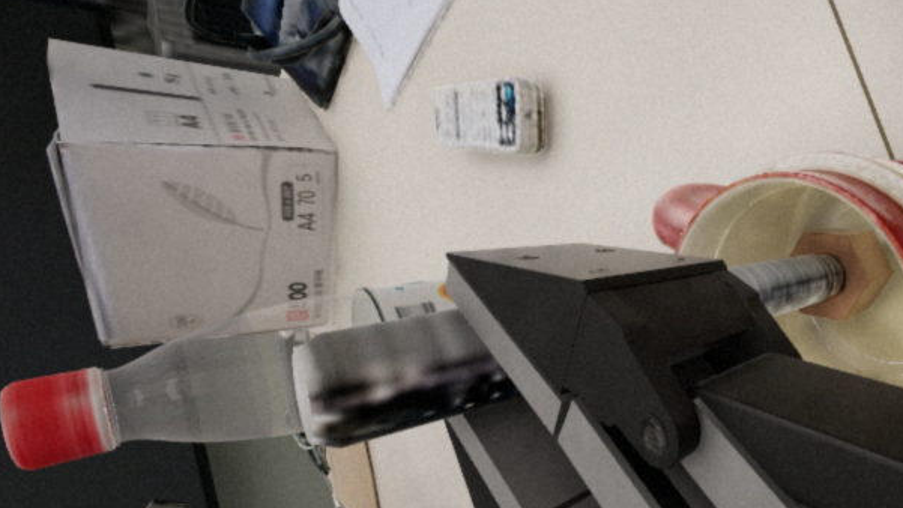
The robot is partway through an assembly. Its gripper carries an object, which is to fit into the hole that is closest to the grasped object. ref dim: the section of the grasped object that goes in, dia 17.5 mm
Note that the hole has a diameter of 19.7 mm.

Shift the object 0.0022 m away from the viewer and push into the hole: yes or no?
No. Swing the object's rear end 2.2° toward the bottom of the picture and 2.4° toward the viewer, pivoting on its leading end. Then make that move, and slide it straight in.
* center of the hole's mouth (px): [822, 276]
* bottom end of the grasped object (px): [826, 275]
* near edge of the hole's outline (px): [845, 269]
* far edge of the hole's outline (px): [800, 283]
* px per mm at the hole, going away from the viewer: 2.3
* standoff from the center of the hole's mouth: 0.0009 m
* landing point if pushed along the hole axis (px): [827, 274]
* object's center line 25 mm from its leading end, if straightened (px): [792, 285]
